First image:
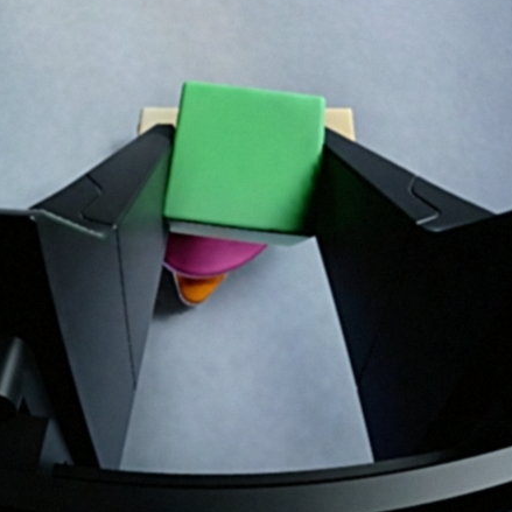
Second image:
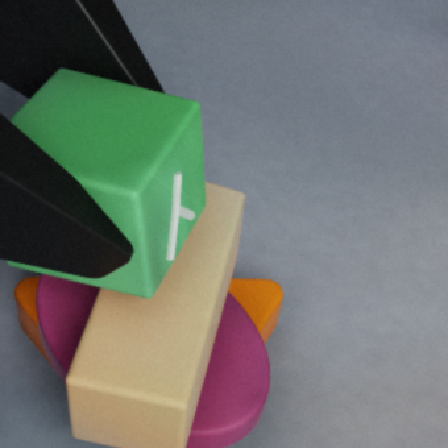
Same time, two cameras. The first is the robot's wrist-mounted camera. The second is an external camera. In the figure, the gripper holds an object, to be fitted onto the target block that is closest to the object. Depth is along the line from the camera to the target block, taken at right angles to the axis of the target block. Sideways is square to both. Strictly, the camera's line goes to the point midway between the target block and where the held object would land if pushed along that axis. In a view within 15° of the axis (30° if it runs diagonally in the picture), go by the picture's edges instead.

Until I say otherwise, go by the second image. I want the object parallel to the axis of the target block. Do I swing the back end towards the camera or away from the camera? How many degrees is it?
Towards, 4.8 degrees
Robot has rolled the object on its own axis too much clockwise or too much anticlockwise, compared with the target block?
clockwise
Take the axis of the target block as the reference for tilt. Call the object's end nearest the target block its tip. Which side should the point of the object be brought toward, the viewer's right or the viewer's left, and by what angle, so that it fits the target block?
The viewer's left, 6.1°
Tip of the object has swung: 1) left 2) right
2
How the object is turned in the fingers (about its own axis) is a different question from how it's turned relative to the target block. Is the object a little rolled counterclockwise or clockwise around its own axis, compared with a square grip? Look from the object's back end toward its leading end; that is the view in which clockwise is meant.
Clockwise
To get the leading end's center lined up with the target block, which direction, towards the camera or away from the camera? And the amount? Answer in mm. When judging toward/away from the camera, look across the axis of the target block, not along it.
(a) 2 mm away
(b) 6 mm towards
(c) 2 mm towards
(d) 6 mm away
b
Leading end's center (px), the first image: (238, 182)
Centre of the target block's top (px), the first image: (248, 145)
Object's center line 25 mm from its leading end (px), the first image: (246, 156)
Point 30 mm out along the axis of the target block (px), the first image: (268, 88)
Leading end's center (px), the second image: (113, 233)
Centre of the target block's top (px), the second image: (165, 271)
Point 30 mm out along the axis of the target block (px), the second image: (170, 161)
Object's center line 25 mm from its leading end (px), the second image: (95, 129)
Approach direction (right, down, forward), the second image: [-0.27, 0.61, 0.75]
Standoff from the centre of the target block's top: 4 mm
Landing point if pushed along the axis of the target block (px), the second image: (113, 246)
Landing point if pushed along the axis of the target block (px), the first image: (236, 187)
